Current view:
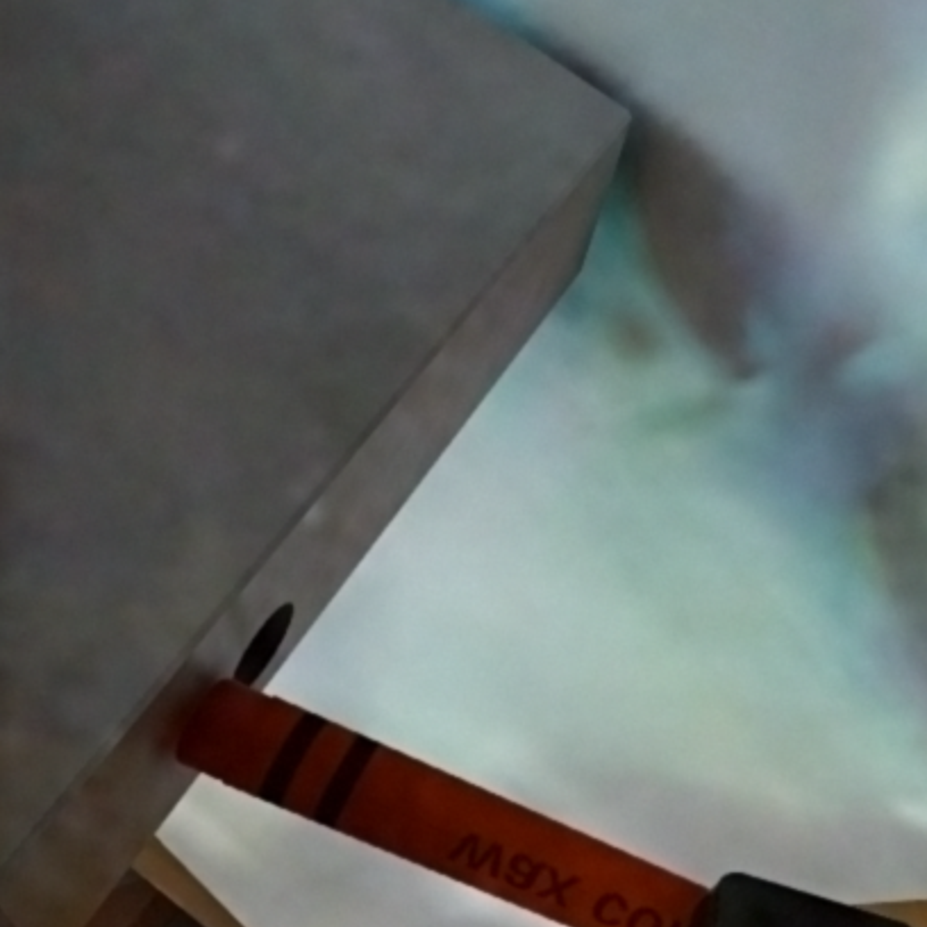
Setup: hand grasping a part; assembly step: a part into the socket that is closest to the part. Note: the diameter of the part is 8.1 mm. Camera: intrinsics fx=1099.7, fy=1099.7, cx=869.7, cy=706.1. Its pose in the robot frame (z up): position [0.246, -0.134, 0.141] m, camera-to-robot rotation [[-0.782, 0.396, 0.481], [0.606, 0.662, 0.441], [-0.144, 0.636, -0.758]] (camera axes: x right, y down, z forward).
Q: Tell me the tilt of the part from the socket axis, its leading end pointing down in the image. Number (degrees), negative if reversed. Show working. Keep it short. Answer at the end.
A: Leading end at (199, 718)
30 mm back along its center line: (545, 866)
If it were straight, that would be at (539, 880)
The difference has a component of 14.4 px up in the image
At about 11.72 px/mm, that's 14.4 / 11.72 = 1.2 mm
Its rear end leans asin(1.2 / 30) = 2° that way, so its leading end points down in the image
Answer: 2
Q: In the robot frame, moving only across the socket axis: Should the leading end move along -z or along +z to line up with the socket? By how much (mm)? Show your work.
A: Move down in the image ≈ -7.3 mm, along [0.57, 0.22, 0.79]
Move farther from the camera ≈ 7.1 mm, along [0.74, 0.28, -0.61]
z: -7.3 × 0.79 + 7.1 × -0.61 = -10.1 mm
Answer: 10.1 mm -z
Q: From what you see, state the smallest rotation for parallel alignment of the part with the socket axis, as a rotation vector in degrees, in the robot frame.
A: [3, 1, 1]
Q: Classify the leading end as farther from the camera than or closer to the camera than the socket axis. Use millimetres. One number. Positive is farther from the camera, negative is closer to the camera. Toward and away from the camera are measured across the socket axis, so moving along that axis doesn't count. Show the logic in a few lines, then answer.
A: Leading end at (199, 718), socket at (262, 649)
Gap along the axis ≈ 0.4 mm
Pushed straight in, it lands at (194, 715)
Its miss has a component of 21.4 px closer to the camera
Scale that way ≈ 3.03 px/mm
Offset = 21.4 / 3.03 = 7.1 mm
Answer: -7.1
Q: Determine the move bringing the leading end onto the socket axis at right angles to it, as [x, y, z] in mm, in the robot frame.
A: [1.0, 0.4, -10.1]
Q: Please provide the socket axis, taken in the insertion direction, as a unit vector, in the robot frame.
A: [0.36, -0.93, 0.00]
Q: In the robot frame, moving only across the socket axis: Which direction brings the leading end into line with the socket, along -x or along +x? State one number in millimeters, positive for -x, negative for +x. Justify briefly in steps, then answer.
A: Move down in the image ≈ -7.3 mm, along [0.57, 0.22, 0.79]
Move farther from the camera ≈ 7.1 mm, along [0.74, 0.28, -0.61]
x: -7.3 × 0.57 + 7.1 × 0.74 = 1.1 mm
Answer: -1.1
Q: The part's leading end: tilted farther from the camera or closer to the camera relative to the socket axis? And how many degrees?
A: 2 degrees closer
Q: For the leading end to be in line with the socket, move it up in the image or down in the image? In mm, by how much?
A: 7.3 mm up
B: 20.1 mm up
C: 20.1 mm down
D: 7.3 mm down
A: A
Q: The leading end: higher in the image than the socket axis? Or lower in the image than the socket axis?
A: Lower
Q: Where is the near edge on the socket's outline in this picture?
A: (250, 641)
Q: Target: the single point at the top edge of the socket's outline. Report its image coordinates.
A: (292, 603)
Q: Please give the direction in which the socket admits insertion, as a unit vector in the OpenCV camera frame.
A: [-0.85, -0.48, -0.24]
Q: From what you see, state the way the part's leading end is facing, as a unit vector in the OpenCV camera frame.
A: [-0.85, -0.44, -0.29]
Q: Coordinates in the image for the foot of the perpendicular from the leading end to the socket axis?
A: (266, 652)
